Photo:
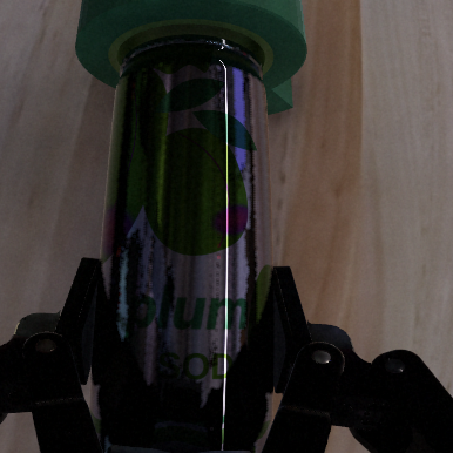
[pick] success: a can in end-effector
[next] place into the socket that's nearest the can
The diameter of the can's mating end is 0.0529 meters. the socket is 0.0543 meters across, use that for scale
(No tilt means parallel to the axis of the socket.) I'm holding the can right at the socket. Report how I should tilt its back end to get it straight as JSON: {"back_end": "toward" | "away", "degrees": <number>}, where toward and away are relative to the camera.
{"back_end": "away", "degrees": 5}
